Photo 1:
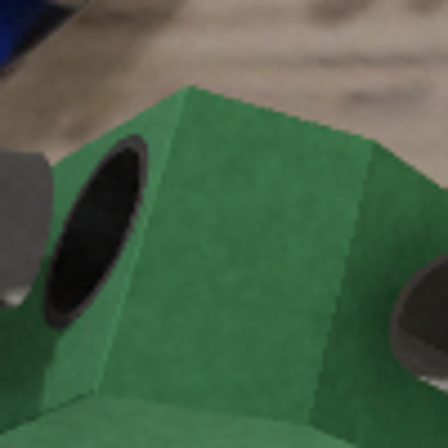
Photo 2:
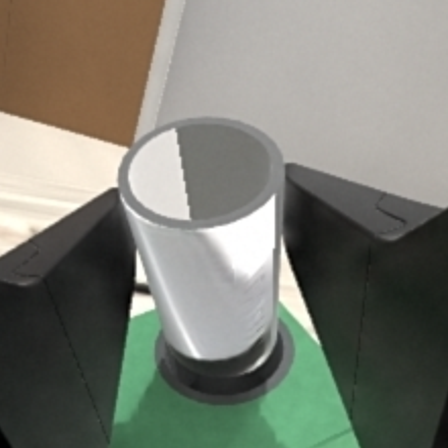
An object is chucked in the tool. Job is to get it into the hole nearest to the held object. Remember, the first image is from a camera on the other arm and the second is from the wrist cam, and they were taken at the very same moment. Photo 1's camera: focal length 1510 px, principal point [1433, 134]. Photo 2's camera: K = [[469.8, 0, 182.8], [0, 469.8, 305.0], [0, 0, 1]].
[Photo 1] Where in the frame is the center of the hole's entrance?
[95, 229]
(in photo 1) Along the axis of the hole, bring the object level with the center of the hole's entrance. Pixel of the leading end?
[89, 242]
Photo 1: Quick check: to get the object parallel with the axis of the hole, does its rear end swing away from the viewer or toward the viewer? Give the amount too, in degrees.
0 deg
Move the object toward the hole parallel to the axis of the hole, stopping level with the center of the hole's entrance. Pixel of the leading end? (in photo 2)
[222, 352]
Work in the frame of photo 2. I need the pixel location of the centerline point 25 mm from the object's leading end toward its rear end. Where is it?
[212, 273]
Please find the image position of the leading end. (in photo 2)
[219, 327]
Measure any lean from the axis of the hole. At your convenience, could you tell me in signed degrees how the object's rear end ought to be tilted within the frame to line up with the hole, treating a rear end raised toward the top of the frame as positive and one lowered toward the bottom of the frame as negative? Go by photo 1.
+11°
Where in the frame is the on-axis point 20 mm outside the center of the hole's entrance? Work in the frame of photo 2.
[215, 298]
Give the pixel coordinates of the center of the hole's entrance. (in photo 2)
[222, 345]
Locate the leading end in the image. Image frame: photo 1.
[26, 229]
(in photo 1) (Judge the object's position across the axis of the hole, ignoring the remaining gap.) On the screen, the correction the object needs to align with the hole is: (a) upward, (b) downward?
(a) upward
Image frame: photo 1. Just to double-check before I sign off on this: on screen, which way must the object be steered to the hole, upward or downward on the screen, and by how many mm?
Upward, 3.0 mm
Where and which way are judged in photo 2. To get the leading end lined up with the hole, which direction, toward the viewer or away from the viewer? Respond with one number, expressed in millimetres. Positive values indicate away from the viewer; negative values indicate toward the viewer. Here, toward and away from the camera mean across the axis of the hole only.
3.0
